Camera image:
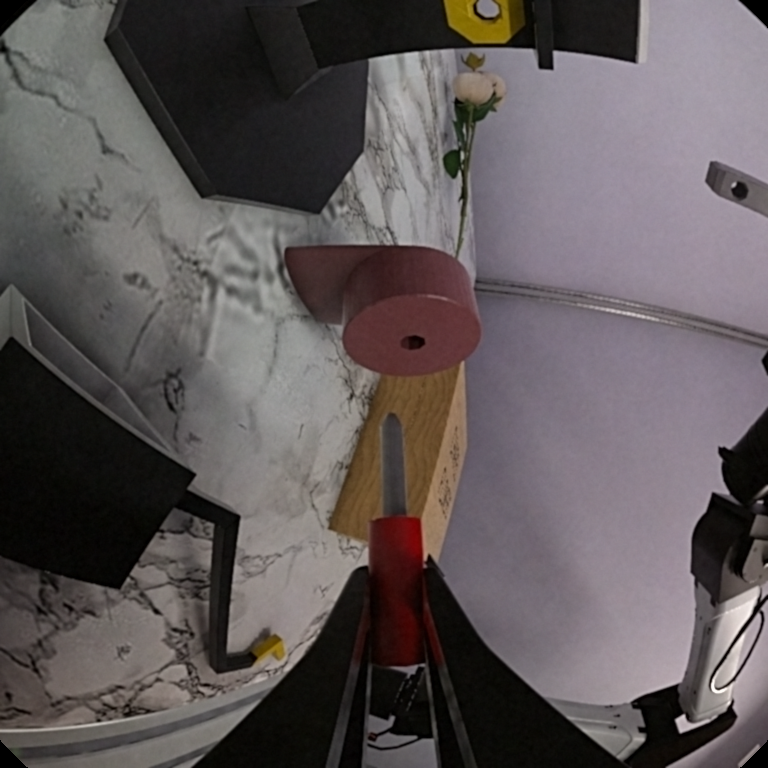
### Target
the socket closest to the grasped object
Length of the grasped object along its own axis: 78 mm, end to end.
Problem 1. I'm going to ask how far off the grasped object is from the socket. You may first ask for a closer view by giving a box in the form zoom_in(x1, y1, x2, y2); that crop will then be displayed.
zoom_in(230, 290, 490, 550)
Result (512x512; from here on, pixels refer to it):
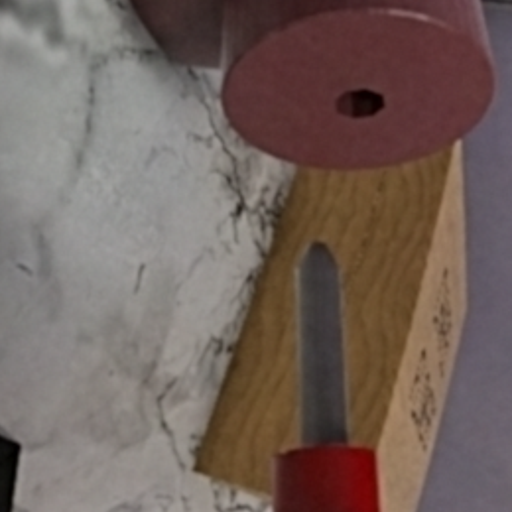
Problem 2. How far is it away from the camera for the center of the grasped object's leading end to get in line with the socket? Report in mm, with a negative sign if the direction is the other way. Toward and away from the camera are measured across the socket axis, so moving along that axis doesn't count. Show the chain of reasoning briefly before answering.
Leading end at x=317, y=244, socket at x=359, y=104
Gap along the axis ≈ 30.1 mm
Pushed straight in, it lands at x=312, y=98
Its miss has a component of 8.0 px towards the camera
Scale that way ≈ 2.96 px/mm
Offset = 8.0 / 2.96 = 2.7 mm
Final answer: 2.7
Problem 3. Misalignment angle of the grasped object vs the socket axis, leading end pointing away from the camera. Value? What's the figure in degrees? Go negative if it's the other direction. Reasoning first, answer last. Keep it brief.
Leading end at x=317, y=244
30 mm back along its center line: x=324, y=416
If it were straight, that would be at x=323, y=420
The difference has a component of 3.2 px towards the camera
At about 1.05 px/mm, that's 3.2 / 1.05 = 3.0 mm
Its rear end leans asin(3.0 / 30) = 6° that way, so its leading end points away from the camera
Final answer: 6
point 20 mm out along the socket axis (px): x=366, y=196
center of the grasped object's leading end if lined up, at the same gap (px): x=370, y=248
